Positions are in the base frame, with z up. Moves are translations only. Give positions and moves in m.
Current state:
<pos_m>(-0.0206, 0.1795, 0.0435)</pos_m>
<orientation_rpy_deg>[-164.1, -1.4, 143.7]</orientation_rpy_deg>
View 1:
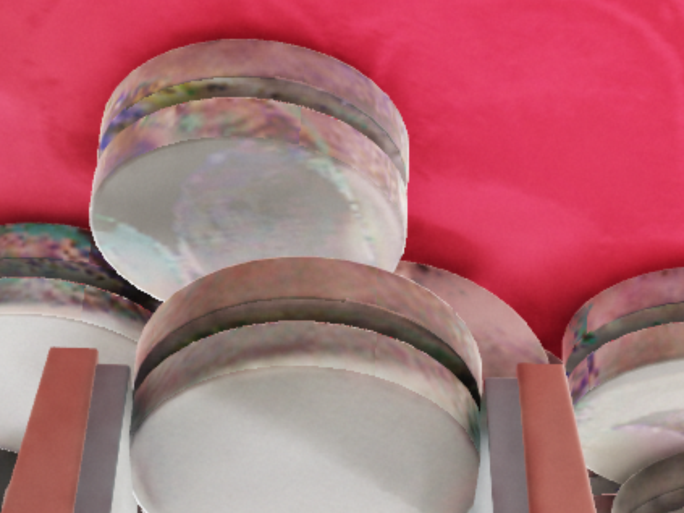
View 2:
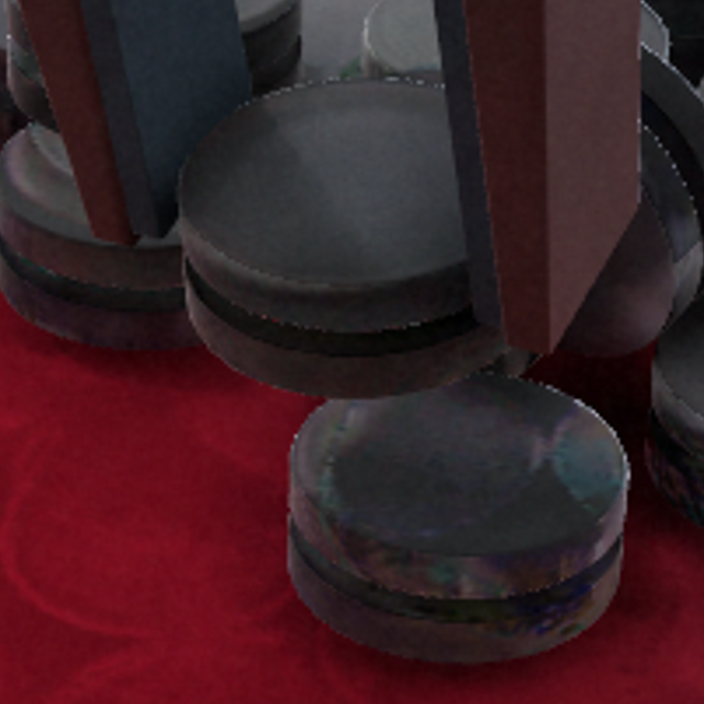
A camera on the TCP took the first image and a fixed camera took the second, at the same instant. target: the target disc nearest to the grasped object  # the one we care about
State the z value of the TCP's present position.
0.0435 m

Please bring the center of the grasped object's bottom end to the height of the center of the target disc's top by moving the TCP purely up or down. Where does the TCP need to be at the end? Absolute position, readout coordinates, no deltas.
(-0.0206, 0.1795, 0.0231)
